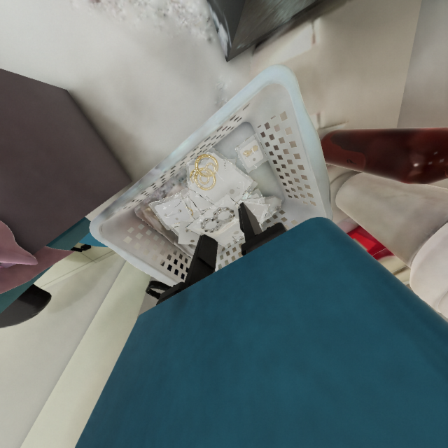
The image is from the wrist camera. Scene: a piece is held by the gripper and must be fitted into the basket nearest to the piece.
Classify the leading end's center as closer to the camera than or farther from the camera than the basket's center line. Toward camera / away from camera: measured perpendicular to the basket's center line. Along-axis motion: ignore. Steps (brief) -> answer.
Leading end at [227, 226], basket at [225, 227]
Gap along the axis ≈ 13.5 mm
Pushed straight in, it lands at [225, 220]
Its miss has a component of 6.5 px closer to the camera
Scale that way ≈ 0.69 px/mm
Offset = 6.5 / 0.69 = 9.4 mm
Answer: closer
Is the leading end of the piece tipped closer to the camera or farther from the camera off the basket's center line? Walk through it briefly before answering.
If it were straight, the piece would be seen about 35° from end-on
It's seen about 51° from end-on
Its back end leans 51 - 35 = 16° farther from the camera, so its leading end points closer to the camera
Answer: closer
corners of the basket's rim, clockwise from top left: [93, 231], [283, 71], [329, 224], [200, 296]
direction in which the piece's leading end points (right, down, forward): [-0.20, -0.73, 0.65]
